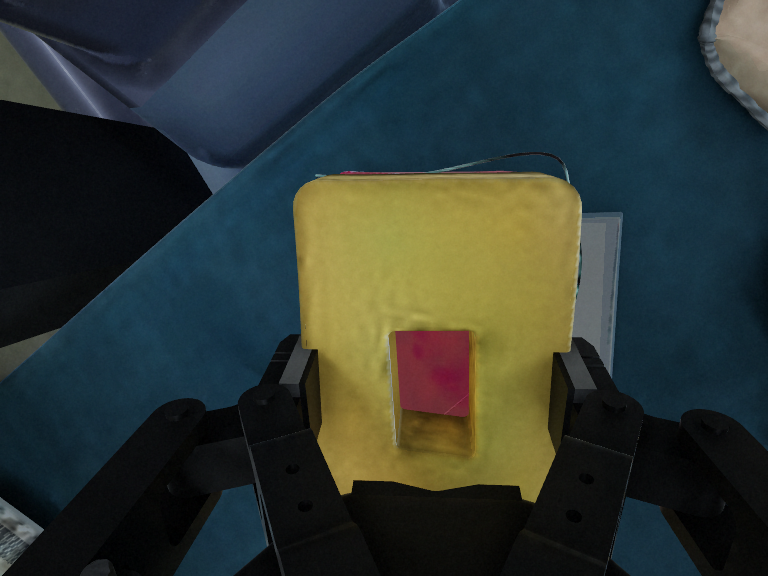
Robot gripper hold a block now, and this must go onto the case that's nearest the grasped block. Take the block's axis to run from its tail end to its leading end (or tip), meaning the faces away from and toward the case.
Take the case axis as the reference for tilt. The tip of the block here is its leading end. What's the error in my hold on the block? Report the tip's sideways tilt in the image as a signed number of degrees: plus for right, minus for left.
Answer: -7°

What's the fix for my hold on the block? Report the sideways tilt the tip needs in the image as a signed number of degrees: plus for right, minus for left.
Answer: 7°

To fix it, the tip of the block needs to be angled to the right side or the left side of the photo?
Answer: It needs to be angled to the right side.

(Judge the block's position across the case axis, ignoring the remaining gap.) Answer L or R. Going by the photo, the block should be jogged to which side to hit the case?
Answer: R

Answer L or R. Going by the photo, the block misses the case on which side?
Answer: L

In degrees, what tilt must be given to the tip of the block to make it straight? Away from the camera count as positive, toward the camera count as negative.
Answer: +4°

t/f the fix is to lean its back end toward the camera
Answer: true

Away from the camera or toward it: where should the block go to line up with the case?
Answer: Away from it

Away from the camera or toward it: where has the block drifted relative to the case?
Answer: Toward it

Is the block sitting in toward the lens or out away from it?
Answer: in
